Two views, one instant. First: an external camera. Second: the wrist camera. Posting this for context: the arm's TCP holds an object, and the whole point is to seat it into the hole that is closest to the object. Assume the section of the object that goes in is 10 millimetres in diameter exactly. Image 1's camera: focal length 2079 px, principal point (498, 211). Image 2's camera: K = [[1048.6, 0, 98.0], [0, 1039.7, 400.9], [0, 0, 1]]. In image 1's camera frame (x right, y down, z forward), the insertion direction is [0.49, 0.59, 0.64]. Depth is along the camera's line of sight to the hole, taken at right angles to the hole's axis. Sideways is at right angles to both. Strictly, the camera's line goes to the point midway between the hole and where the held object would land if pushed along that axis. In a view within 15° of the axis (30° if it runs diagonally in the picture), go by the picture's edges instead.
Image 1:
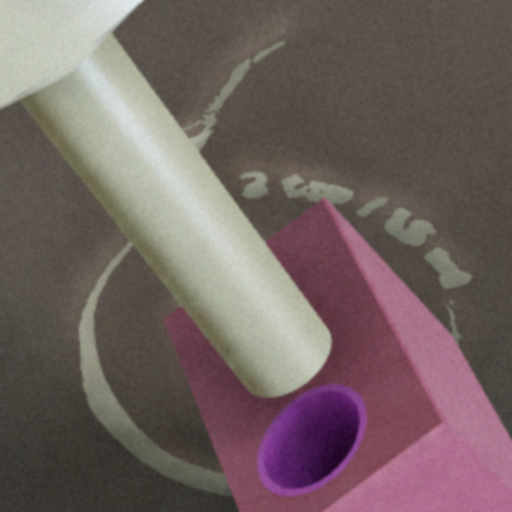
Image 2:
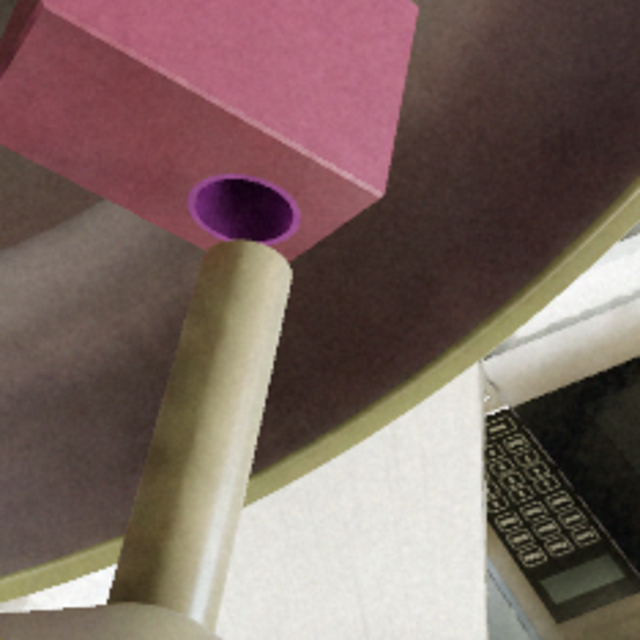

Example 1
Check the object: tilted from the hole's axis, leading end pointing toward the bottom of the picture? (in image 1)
yes
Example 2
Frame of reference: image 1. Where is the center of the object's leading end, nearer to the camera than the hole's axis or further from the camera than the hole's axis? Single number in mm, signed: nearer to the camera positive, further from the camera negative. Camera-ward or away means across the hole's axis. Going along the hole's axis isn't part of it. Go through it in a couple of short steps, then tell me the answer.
Image 1: leading end at (287, 358), hole at (311, 439)
Image 2: leading end at (245, 271), hole at (243, 211)
Let g be the gap along the axis, d the offset away from image 1's camera, and s the offset downward in image 1
s ≈ -4.2 mm
In image 1 it looks 7.3 mm out along the axis: 0.75 g + 0.66 d + 0.01 s = 7.3
In image 2 it looks 1.9 mm across the axis (right is positive): -0.98 d - 0.18 s = 1.9
Solving: g = 10.8 mm, d = -1.2 mm
Answer: 1.2
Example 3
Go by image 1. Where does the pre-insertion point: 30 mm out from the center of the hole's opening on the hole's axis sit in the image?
(137, 274)
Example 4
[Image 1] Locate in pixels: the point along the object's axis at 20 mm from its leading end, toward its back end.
(185, 223)
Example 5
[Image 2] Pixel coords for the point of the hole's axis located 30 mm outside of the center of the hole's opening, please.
(186, 435)
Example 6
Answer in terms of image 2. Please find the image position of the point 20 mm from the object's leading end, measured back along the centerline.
(209, 420)
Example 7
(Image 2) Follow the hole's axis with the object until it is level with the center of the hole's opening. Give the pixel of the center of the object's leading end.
(264, 194)
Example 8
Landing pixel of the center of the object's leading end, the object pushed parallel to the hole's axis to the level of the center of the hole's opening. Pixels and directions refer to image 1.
(344, 414)
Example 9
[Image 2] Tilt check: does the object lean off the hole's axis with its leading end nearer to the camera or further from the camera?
further
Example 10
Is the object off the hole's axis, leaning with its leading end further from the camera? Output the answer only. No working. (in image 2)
yes
